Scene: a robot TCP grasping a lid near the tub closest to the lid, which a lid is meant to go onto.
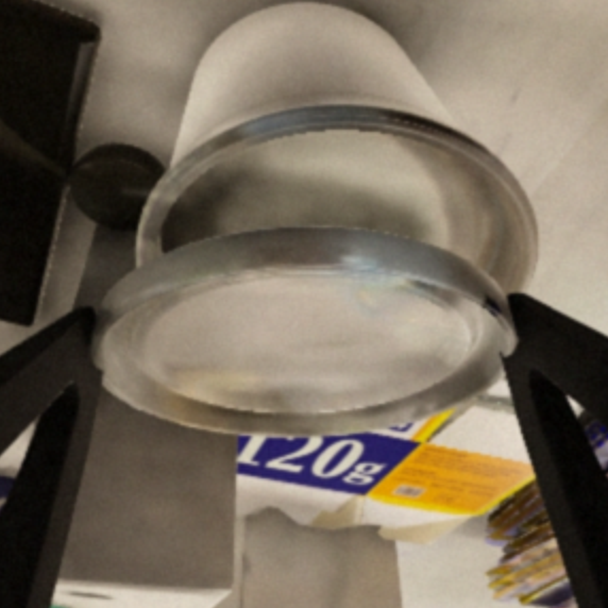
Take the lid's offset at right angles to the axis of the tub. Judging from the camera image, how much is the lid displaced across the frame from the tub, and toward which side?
7.5 mm toward the left
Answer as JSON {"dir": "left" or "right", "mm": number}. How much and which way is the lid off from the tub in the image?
{"dir": "left", "mm": 7.5}
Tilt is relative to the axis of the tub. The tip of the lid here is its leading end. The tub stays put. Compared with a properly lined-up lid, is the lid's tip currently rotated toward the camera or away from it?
The tip is rotated 10° toward the camera.
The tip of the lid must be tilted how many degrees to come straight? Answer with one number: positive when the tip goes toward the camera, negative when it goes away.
-10°
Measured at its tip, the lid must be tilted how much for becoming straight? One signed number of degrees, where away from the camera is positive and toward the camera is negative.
+10°
